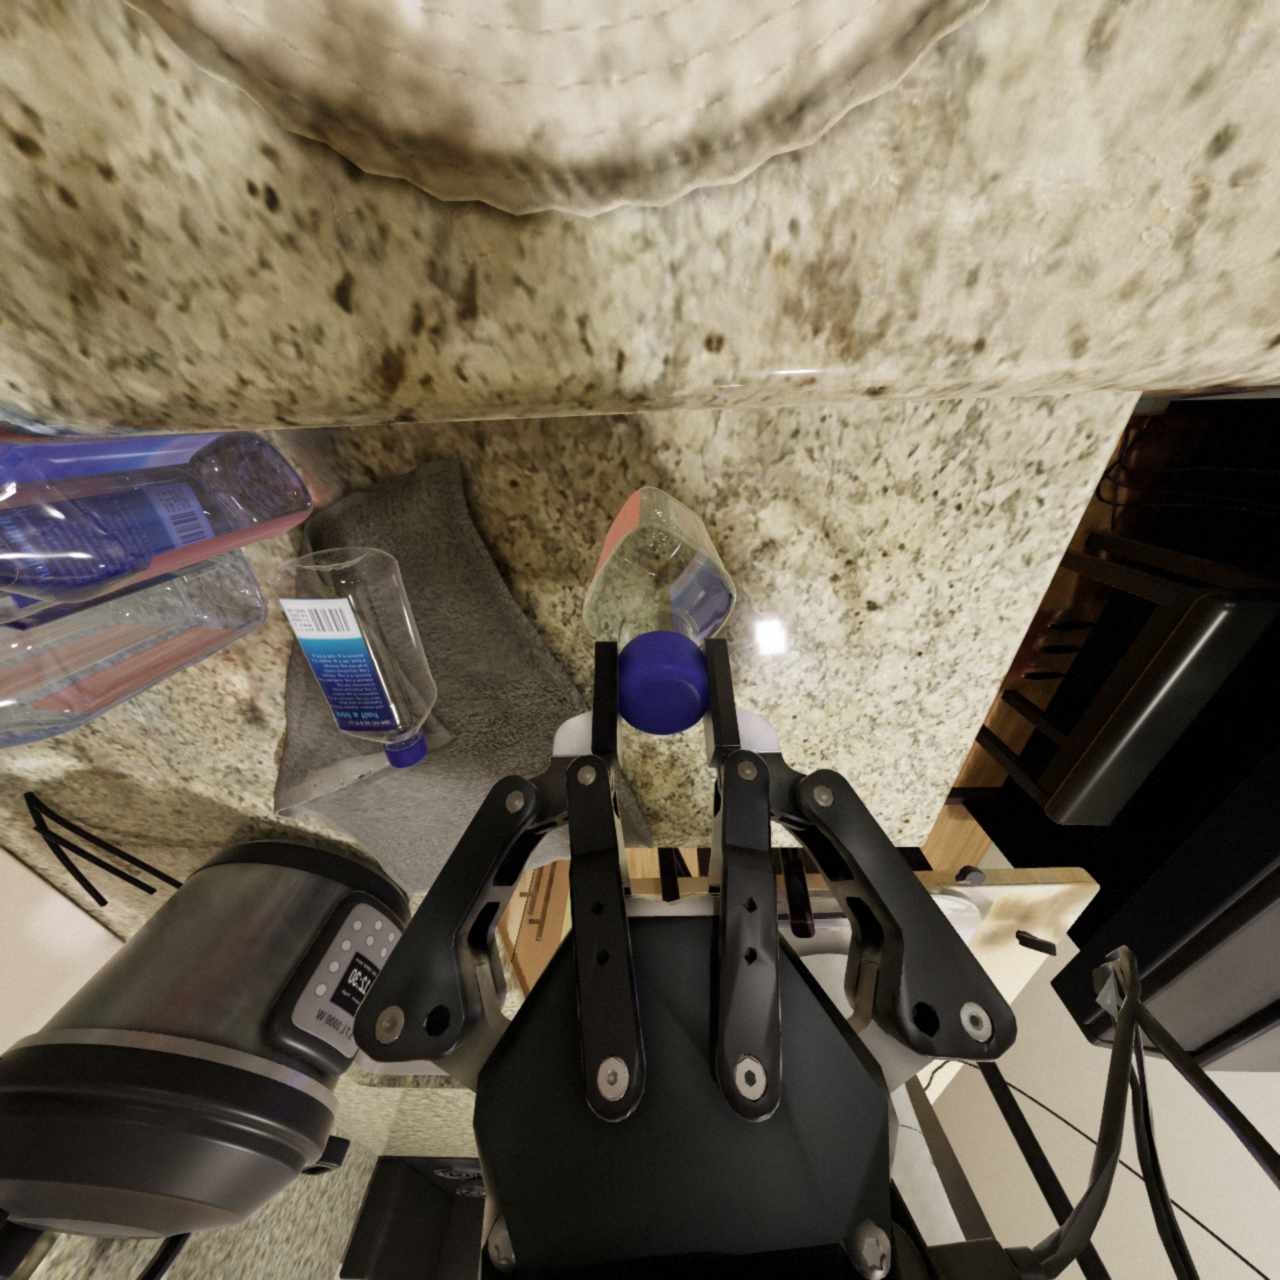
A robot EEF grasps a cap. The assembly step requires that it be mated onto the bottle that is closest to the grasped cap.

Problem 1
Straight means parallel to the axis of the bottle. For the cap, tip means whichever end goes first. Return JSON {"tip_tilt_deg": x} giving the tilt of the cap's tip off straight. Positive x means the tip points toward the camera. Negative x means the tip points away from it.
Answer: {"tip_tilt_deg": 3}
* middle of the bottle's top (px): (660, 660)
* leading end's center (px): (660, 667)
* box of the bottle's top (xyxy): [625, 629, 695, 688]
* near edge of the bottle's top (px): (659, 629)
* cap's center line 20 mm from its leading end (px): (663, 705)
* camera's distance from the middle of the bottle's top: 14.9 cm
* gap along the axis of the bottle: 5 mm
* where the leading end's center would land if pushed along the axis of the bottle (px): (660, 659)
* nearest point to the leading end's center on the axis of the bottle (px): (661, 668)
